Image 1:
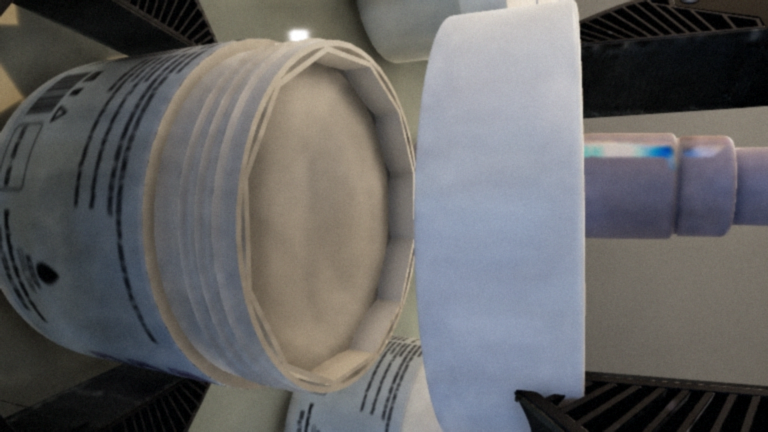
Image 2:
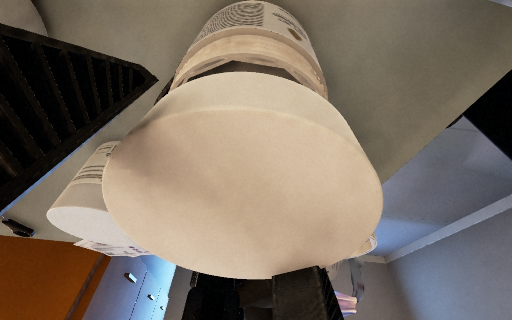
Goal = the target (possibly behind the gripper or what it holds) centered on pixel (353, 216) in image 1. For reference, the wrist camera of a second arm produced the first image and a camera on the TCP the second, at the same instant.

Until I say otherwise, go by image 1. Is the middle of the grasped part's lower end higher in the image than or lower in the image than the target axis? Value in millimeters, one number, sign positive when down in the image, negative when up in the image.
1.5
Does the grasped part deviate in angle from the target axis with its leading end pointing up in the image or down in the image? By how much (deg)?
Down, 2°
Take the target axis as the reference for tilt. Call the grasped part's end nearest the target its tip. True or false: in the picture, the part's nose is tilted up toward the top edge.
False
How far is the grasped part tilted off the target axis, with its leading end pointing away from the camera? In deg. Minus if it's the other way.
-7
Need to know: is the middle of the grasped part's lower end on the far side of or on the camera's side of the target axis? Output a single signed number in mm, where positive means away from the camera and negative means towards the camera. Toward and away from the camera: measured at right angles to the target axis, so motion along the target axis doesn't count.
1.4
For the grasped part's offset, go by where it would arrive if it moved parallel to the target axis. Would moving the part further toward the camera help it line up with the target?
Yes
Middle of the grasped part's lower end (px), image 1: [466, 226]
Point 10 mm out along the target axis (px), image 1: [385, 218]
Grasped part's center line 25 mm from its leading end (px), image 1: [571, 226]
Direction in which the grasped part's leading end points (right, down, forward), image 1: [-0.95, 0.01, 0.32]
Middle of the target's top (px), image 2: [247, 137]
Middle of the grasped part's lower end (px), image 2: [247, 179]
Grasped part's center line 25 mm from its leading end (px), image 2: [242, 225]
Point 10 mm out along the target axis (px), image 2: [246, 148]
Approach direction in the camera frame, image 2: [0.04, -0.74, 0.67]
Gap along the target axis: 32.3 mm
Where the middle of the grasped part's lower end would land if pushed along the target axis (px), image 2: [250, 135]
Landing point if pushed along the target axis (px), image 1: [355, 222]
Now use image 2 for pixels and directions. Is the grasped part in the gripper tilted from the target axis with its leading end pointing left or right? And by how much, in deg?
Right, 1°
